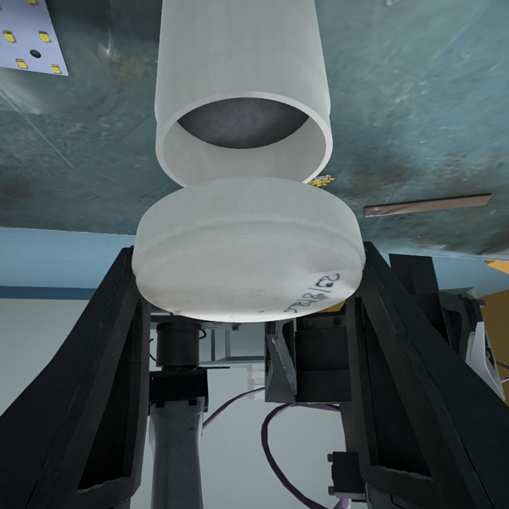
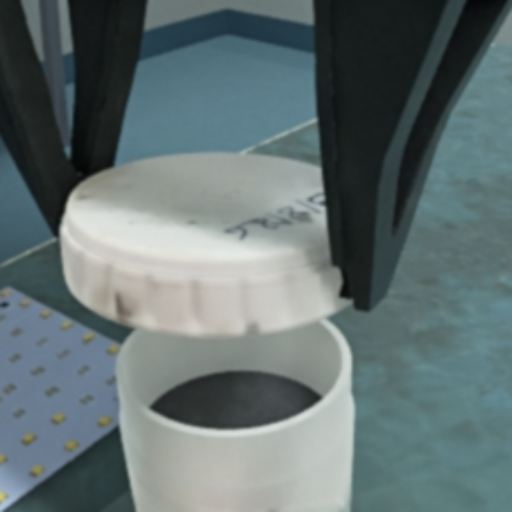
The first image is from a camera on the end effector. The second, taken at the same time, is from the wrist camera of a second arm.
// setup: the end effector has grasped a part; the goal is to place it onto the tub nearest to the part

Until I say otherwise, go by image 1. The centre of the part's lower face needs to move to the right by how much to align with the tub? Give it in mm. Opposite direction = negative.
-0.1

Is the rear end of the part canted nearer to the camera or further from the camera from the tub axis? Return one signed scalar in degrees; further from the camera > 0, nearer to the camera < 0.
-6

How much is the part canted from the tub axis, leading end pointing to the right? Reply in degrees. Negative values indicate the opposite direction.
+1

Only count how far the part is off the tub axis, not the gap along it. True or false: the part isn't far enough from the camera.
False
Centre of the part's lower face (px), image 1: (248, 243)
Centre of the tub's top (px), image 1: (244, 158)
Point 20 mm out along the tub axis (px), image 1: (247, 217)
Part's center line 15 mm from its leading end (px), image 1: (250, 291)
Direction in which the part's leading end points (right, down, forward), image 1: [-0.03, -0.89, 0.45]
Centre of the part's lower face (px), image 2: (217, 266)
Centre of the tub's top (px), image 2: (233, 358)
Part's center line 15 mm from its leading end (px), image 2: (217, 197)
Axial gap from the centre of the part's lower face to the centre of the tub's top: 26.2 mm
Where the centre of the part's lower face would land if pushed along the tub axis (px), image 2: (224, 369)
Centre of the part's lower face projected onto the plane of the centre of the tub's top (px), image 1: (245, 167)
